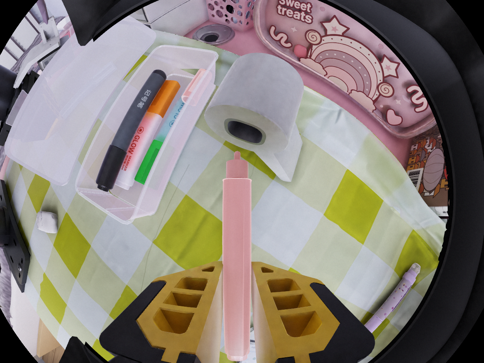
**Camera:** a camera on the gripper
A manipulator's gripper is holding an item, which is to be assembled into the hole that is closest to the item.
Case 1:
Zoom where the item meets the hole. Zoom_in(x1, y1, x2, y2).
zoom_in(160, 90, 350, 280)
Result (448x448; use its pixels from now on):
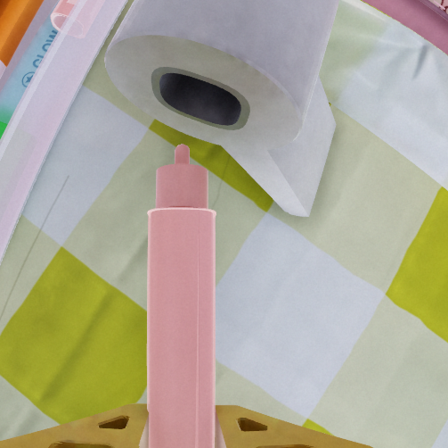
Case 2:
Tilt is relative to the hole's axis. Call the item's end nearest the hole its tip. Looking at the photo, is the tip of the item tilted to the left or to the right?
To the left.
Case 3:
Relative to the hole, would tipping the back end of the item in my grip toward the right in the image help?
No
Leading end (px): (182, 144)
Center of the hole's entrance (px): (199, 100)
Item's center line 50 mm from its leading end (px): (181, 375)
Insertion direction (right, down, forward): [0.35, -0.92, 0.19]
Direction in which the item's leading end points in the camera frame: [0.00, -0.98, 0.20]
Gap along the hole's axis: 11.2 mm
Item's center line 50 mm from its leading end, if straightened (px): (97, 358)
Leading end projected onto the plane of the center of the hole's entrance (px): (199, 102)
